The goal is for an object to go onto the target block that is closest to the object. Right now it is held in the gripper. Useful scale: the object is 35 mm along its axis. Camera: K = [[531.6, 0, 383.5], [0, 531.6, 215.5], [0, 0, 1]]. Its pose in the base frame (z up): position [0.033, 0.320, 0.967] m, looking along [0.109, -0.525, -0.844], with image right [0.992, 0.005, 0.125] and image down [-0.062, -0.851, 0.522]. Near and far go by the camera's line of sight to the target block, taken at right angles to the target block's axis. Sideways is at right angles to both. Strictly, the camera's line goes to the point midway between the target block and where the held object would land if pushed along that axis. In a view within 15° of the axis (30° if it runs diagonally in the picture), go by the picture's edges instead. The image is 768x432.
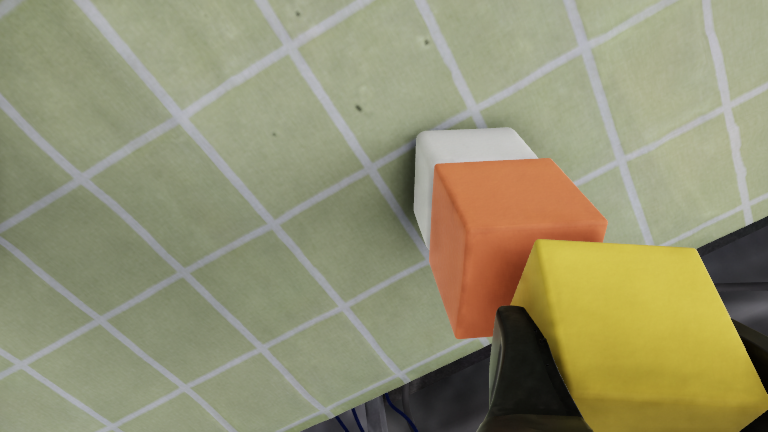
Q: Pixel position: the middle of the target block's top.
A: (529, 284)
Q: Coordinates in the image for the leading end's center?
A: (589, 288)
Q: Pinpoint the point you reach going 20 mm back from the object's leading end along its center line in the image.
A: (612, 367)
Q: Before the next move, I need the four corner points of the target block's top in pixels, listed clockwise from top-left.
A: (467, 230), (611, 220), (581, 331), (455, 342)
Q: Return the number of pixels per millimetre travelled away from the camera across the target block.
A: 2.9
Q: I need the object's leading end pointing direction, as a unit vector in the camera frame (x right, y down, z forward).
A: [0.03, -0.72, 0.69]
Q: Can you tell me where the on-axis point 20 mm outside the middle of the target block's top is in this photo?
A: (561, 342)
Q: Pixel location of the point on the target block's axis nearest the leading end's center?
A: (543, 309)
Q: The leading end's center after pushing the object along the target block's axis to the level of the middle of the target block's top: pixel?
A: (572, 264)
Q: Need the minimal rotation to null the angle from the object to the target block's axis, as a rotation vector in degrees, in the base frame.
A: [-14, 9, 0]
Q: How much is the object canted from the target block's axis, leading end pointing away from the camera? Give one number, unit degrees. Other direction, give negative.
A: -7.2
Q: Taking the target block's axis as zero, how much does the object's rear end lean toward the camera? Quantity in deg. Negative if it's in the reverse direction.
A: -7.2
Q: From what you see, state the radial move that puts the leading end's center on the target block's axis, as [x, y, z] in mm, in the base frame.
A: [-10.5, -5.3, 0.0]
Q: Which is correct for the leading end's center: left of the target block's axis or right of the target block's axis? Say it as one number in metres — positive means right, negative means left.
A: 0.0116
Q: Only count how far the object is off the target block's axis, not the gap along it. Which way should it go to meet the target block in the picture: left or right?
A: Left
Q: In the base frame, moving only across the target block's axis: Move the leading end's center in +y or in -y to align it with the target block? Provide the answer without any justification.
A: -y
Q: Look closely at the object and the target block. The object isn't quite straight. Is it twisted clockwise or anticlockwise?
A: clockwise
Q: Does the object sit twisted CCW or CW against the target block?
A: It sits twisted 2.0° CW.
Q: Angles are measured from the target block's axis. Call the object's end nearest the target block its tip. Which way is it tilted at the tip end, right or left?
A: right
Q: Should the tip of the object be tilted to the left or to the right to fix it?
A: The tip should be tilted to the left.
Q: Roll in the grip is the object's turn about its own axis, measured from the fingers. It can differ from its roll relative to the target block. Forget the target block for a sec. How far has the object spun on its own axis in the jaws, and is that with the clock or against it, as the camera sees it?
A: 3.1 degrees with the clock
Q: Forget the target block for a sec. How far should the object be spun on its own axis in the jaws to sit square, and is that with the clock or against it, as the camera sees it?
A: 3.1 degrees against the clock
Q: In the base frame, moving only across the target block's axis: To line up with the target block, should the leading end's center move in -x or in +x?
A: -x
